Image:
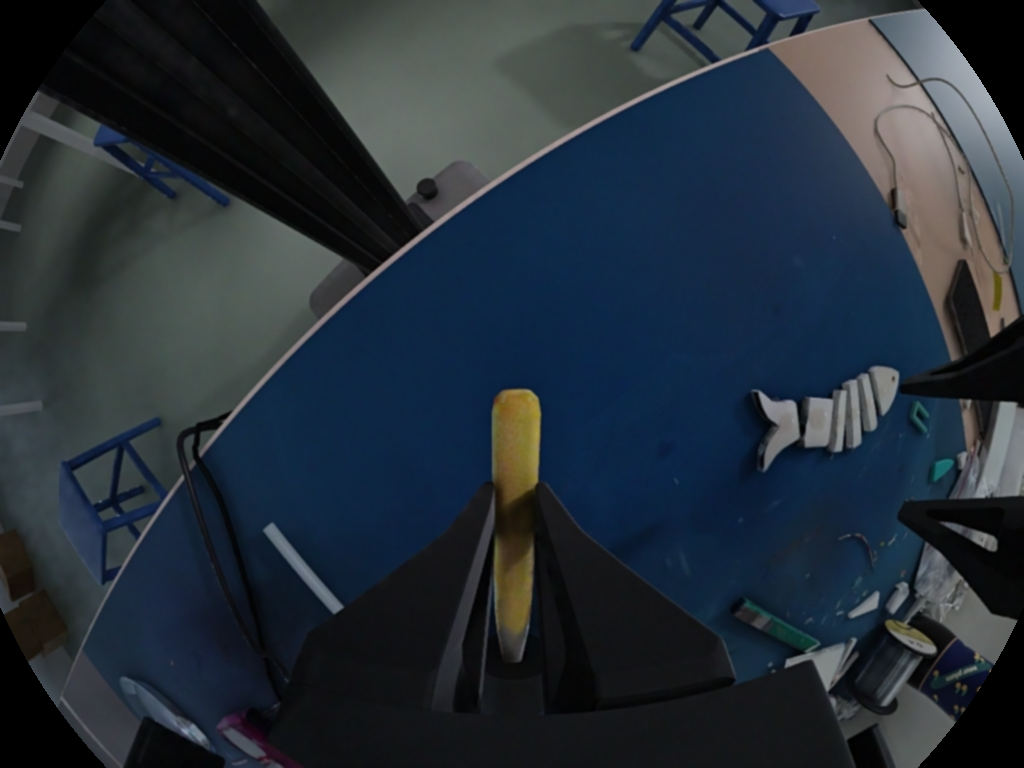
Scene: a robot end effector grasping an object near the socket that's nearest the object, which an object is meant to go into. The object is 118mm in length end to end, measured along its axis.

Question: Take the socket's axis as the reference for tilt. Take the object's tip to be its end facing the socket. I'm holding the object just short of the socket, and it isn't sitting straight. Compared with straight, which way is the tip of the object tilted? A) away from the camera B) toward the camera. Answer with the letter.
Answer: A
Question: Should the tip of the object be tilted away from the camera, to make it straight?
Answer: No
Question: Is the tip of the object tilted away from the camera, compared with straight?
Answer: Yes
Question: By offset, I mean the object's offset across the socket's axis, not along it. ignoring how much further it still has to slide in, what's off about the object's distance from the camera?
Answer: it's too close
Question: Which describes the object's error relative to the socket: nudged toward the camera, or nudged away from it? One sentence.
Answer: It's nudged toward the camera.
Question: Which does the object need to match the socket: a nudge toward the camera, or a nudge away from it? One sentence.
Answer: It needs a nudge away from the camera.
